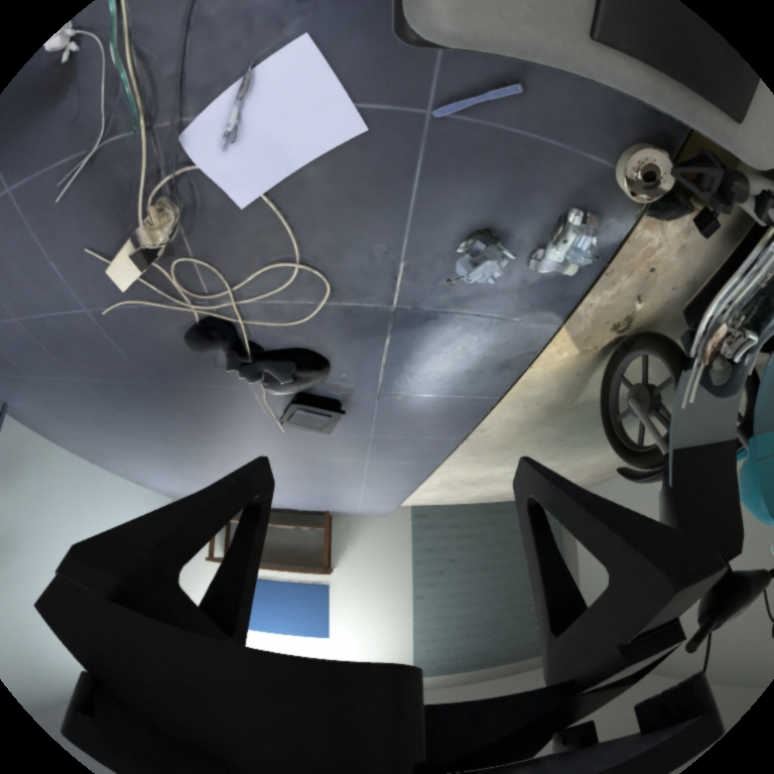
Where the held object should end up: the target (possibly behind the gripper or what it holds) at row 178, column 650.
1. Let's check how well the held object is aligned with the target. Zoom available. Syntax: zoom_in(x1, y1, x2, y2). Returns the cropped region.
zoom_in(560, 100, 710, 250)
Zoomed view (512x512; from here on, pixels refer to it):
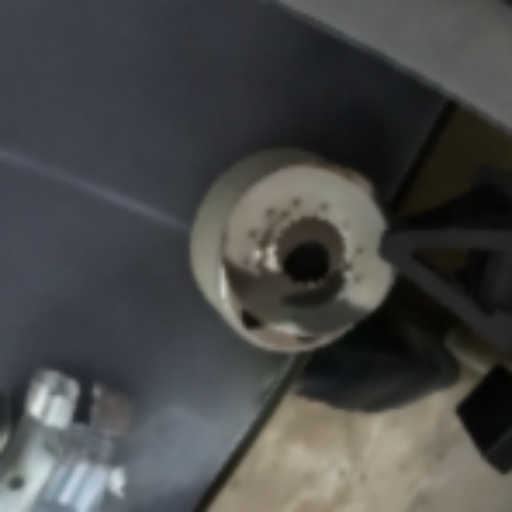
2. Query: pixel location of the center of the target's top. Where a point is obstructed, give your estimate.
(308, 269)
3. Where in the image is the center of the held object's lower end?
(311, 250)
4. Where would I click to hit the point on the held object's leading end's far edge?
(369, 309)
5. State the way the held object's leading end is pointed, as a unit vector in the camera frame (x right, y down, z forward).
[0.18, -0.90, 0.40]
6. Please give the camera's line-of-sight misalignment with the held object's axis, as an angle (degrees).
36 degrees
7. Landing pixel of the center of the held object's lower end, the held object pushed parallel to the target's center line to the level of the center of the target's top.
(281, 222)
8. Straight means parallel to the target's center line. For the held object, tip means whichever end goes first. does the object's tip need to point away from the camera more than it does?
no
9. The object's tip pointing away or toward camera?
away
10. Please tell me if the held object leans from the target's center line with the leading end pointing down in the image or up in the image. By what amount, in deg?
up, 7 degrees
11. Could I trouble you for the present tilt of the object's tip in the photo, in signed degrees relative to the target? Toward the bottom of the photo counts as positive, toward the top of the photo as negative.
-7°
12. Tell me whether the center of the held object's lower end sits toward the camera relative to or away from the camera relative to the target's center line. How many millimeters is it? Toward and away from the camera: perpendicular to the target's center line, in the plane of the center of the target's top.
Hard to tell from this view: somewhere between 40.0 mm toward and 30.0 mm toward. I'd look again from closer, or from another side.
